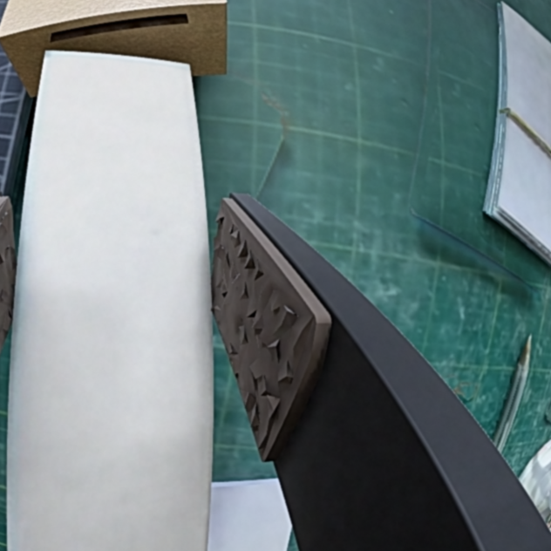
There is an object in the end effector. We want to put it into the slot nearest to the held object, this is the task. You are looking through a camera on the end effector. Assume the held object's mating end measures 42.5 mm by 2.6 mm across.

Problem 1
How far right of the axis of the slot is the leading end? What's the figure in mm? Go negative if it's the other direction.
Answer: 0.6

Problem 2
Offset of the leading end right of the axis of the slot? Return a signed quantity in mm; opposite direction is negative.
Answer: 0.6

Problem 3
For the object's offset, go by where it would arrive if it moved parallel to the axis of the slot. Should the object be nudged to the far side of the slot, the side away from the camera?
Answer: No

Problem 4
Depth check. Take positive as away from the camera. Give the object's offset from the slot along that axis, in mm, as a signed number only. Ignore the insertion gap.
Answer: +4.0

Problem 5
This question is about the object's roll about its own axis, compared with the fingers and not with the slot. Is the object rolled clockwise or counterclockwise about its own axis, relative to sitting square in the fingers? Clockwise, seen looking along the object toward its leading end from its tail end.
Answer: clockwise

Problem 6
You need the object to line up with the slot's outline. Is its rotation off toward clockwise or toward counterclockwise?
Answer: It's off toward clockwise.

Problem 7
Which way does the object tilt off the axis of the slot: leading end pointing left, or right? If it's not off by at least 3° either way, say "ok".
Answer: ok

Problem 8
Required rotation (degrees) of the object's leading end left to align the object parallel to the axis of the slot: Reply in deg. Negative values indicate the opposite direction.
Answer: 0
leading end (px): (117,56)
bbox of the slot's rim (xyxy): [46, 13, 188, 42]
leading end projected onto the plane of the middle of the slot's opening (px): (117,35)
